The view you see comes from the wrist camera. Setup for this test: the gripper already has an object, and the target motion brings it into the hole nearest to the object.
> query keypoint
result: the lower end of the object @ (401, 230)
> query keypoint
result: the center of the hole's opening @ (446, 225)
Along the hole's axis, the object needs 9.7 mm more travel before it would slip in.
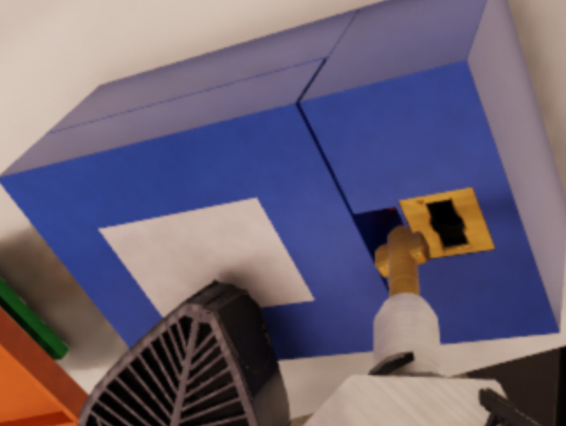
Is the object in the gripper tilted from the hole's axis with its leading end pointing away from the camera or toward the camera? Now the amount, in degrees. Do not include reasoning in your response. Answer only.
away, 5°
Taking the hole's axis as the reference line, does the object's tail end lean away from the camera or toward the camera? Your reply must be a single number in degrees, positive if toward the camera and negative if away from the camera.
+5
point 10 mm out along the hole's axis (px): (439, 253)
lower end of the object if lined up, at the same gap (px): (439, 252)
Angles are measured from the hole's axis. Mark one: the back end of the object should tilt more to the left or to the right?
left
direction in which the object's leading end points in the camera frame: [-0.03, -0.60, 0.80]
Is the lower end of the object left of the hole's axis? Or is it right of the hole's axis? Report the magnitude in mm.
left, 9.5 mm
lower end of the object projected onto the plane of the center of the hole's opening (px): (410, 203)
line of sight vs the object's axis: 37°
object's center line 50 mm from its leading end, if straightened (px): (336, 416)
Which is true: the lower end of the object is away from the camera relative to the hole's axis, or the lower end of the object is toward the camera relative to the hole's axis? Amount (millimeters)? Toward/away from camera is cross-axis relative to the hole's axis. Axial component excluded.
toward, 2.9 mm
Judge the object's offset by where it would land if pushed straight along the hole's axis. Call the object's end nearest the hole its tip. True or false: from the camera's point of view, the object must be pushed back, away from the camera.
True
